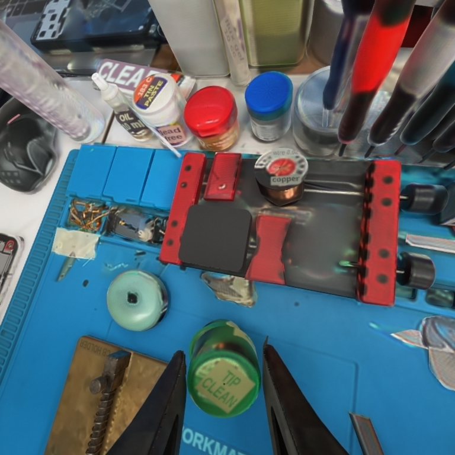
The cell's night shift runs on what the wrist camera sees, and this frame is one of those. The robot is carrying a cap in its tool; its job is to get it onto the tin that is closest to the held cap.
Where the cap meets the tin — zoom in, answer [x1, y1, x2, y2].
[150, 290, 310, 450]
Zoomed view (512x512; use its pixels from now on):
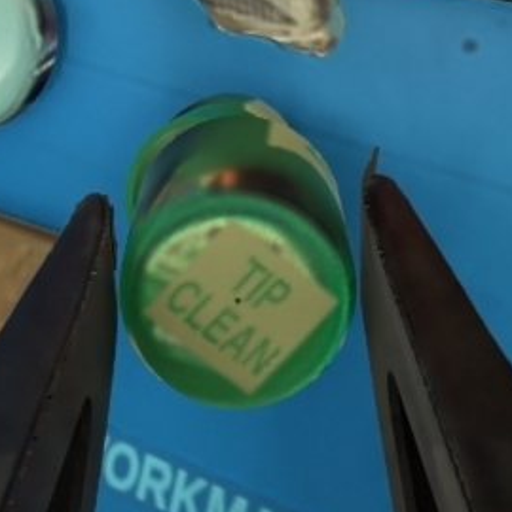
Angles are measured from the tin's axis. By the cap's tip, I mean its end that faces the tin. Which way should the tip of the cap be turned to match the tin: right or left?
Right
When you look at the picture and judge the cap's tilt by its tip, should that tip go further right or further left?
The tip should go further right.
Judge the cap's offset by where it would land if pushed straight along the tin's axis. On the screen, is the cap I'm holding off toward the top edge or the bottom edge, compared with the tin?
top
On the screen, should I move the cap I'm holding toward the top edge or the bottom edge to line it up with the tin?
bottom
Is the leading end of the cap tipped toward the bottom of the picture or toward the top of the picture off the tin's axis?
up
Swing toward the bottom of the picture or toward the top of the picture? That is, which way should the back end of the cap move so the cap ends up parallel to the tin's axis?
up
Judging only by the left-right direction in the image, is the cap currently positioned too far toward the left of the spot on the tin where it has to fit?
No
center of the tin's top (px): (198, 200)
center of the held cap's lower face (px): (238, 216)
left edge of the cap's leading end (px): (136, 223)
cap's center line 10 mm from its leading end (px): (238, 262)
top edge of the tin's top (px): (199, 115)
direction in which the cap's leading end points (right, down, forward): [-0.01, -0.01, 1.00]
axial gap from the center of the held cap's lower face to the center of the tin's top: 14.3 mm
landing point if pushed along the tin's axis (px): (261, 189)
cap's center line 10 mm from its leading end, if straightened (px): (219, 240)
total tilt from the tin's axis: 21°
